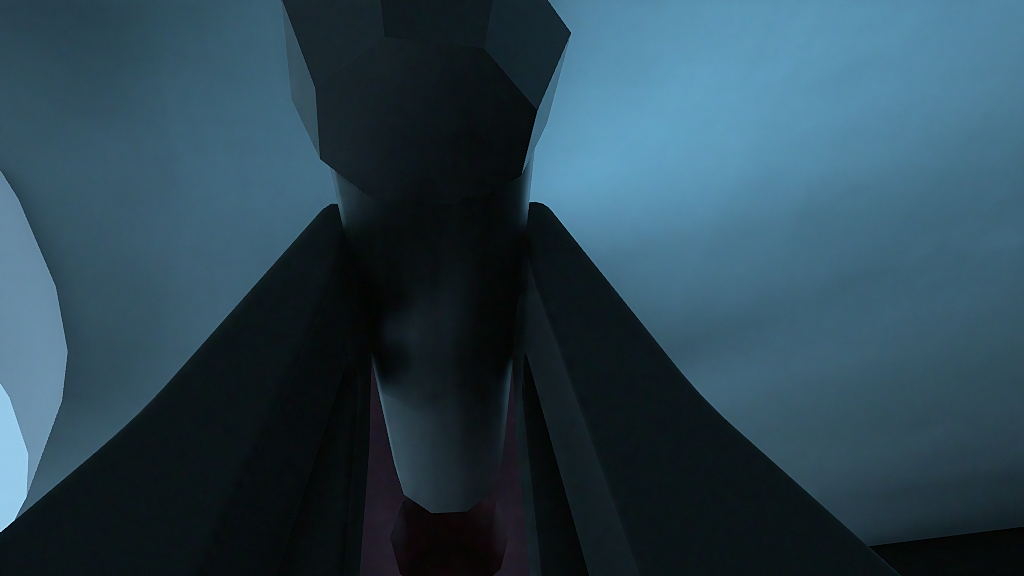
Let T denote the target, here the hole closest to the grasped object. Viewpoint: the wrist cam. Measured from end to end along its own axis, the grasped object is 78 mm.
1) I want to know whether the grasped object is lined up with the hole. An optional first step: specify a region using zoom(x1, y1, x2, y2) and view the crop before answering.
zoom(170, 106, 640, 576)
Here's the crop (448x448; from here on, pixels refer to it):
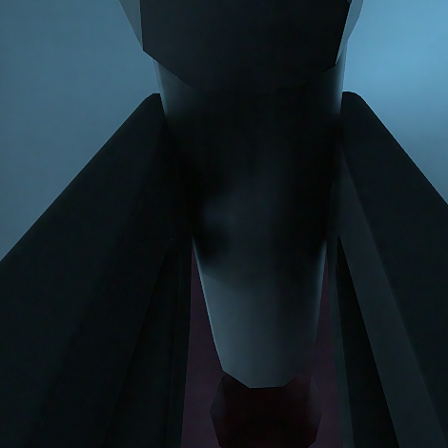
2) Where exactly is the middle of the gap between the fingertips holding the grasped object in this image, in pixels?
(257, 133)
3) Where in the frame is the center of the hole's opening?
(267, 408)
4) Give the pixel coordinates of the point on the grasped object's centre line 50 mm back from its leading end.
(259, 128)
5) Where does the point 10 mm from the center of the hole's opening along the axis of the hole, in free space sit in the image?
(267, 390)
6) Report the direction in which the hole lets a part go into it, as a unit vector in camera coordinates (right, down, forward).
[-0.07, 0.61, 0.79]
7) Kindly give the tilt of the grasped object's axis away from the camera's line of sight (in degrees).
23 deg
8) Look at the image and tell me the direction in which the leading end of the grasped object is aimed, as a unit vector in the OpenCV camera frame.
[-0.06, 0.60, 0.80]
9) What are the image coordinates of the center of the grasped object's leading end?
(265, 338)
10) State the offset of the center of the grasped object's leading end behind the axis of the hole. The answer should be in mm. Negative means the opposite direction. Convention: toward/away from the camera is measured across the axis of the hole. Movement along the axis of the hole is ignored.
3
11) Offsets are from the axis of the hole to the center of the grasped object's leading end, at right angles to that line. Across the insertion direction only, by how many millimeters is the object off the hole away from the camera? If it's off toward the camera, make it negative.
+3 mm
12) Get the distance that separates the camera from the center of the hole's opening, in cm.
12.5 cm
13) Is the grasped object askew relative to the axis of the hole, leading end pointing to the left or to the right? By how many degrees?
right, 1 deg
